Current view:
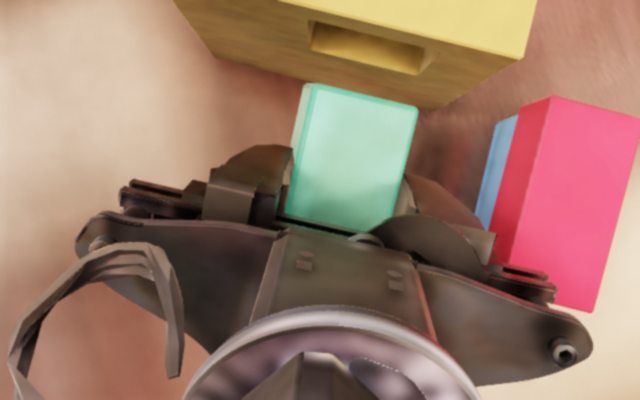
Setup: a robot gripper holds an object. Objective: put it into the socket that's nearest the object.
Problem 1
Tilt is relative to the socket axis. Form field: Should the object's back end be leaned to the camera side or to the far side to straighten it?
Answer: The back end should be leaned 9° to the camera side.
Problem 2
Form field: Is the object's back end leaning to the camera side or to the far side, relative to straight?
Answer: The back end leans 9° to the far side.
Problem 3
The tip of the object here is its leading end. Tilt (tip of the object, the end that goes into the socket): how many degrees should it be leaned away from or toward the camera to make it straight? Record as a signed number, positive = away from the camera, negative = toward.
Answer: 9°
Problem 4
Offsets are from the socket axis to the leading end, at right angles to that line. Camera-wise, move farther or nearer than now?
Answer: Nearer
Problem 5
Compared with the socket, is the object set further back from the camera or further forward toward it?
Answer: Further back
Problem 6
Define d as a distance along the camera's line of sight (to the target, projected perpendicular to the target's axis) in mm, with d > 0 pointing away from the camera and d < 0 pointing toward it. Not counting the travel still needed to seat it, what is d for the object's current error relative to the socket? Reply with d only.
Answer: 9
